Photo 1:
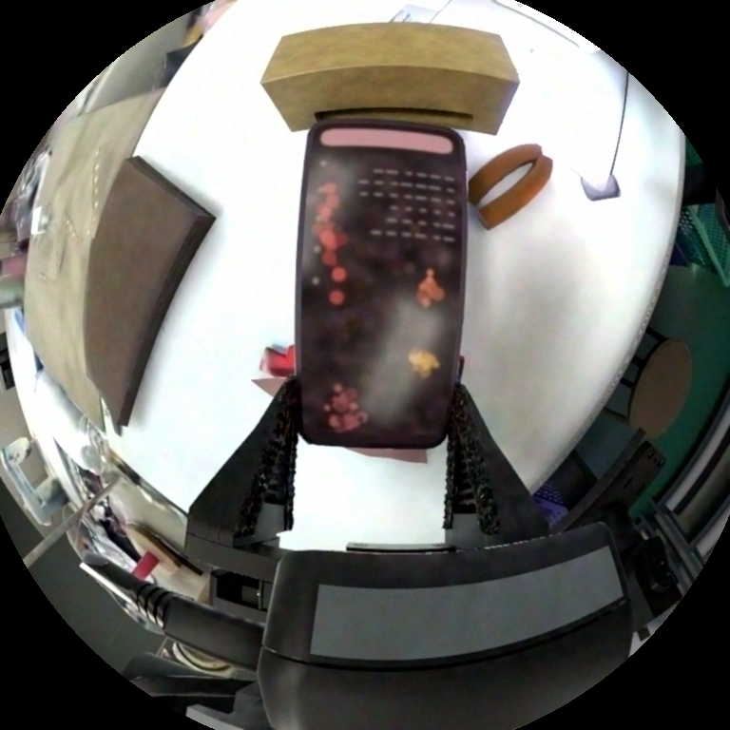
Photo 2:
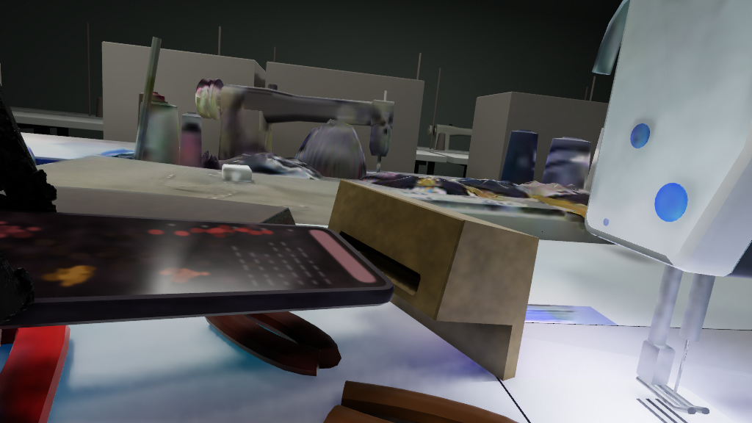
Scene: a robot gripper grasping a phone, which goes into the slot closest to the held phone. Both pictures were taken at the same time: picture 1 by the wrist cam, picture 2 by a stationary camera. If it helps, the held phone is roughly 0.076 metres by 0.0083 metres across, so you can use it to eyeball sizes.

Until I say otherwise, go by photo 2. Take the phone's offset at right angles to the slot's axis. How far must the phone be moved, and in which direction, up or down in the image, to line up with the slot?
1.7 mm up
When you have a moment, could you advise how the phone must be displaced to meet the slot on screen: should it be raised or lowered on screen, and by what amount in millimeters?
Raised, 1.7 mm
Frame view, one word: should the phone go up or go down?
up
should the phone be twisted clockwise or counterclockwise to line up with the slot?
counterclockwise
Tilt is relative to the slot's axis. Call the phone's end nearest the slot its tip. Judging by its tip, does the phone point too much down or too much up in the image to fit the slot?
up
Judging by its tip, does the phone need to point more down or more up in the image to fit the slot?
down
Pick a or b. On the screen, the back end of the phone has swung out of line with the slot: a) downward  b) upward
a
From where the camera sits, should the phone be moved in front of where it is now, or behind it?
in front
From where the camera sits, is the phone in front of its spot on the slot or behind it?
behind
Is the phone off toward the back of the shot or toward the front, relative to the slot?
Toward the back
